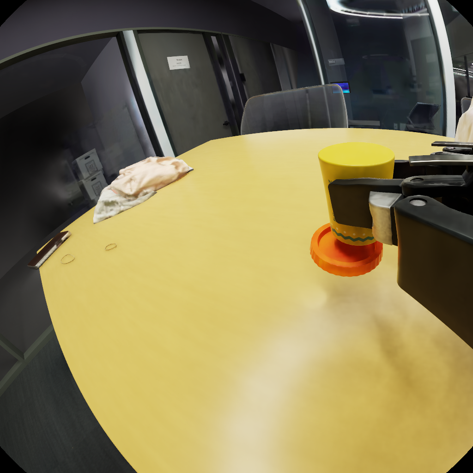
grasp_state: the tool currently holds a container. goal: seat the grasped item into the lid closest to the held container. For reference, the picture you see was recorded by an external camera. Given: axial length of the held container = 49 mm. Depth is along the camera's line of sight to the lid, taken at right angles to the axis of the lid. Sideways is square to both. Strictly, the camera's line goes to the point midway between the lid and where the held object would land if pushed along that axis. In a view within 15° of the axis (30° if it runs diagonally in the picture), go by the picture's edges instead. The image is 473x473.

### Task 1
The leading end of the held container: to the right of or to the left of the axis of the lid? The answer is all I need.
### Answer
Right
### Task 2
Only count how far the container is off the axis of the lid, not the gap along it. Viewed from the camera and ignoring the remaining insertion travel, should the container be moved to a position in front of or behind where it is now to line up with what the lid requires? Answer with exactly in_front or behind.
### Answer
in_front
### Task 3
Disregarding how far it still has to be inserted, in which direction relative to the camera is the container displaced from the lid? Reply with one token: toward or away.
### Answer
away
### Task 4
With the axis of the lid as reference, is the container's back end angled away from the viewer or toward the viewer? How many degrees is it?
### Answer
Toward, 1°
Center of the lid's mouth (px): (347, 240)
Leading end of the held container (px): (357, 228)
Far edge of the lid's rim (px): (348, 223)
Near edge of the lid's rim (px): (344, 261)
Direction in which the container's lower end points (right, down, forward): [0.28, 0.79, 0.55]
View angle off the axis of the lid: 52°
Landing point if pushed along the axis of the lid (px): (356, 237)
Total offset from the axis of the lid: 7.0 mm
